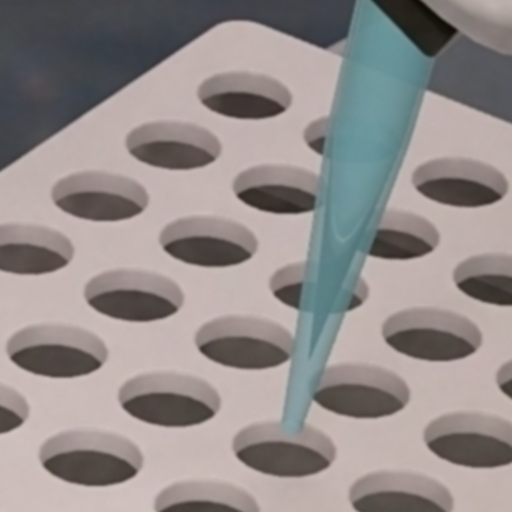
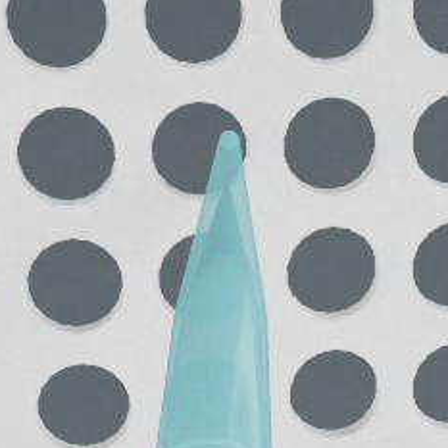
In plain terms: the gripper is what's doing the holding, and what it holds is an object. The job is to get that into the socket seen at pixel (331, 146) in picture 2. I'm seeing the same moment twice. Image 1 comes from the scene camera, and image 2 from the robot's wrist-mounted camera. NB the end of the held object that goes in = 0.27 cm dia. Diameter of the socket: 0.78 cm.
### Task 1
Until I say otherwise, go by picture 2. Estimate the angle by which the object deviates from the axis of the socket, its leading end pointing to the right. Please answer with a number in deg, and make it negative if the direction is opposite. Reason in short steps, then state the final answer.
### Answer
Leading end at (229, 139)
30 mm back along its center line: (221, 310)
If it were straight, that would be at (274, 225)
The difference has a component of 54.4 px to the left
At about 15.16 px/mm, that's 54.4 / 15.16 = 3.6 mm
Its back end leans asin(3.6 / 30) = 7° that way, so its leading end points to the right
=> 7
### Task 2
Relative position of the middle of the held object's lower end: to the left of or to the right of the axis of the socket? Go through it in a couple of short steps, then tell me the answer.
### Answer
Leading end at (229, 139), socket at (331, 146)
Gap along the axis ≈ 0.3 mm
Pushed straight in, it lands at (229, 139)
Its miss has a component of 102.6 px to the left
Scale that way ≈ 12.38 px/mm
Offset = 102.6 / 12.38 = 8.3 mm
=> left
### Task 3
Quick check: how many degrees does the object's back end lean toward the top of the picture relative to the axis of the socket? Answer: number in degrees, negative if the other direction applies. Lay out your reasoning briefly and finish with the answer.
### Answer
Leading end at (229, 139)
30 mm back along its center line: (221, 310)
If it were straight, that would be at (274, 225)
The difference has a component of 86.2 px toward the bottom of the picture
At about 14.87 px/mm, that's 86.2 / 14.87 = 5.8 mm
Its back end leans asin(5.8 / 30) = 11° that way, so its leading end points toward the top of the picture
=> -11
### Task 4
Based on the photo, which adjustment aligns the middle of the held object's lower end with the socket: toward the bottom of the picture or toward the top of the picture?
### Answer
down
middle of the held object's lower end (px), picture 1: (291, 427)
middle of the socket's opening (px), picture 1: (359, 389)
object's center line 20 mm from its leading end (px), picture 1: (339, 239)
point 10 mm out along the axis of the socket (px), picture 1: (371, 279)
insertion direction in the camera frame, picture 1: [-0.06, 0.83, 0.56]
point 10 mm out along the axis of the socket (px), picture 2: (351, 171)
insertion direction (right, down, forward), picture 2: [-0.17, -0.38, 0.91]
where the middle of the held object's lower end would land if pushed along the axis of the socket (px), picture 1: (290, 430)
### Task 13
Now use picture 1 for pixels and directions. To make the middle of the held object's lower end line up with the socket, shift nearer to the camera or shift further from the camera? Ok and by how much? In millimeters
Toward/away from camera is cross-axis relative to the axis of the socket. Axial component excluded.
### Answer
6.8 mm further
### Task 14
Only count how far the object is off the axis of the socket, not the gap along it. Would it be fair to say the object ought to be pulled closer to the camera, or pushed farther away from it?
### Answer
pushed
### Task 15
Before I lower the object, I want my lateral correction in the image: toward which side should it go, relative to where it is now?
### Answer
The right.
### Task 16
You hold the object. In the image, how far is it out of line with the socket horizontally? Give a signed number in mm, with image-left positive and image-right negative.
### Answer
+4.9 mm
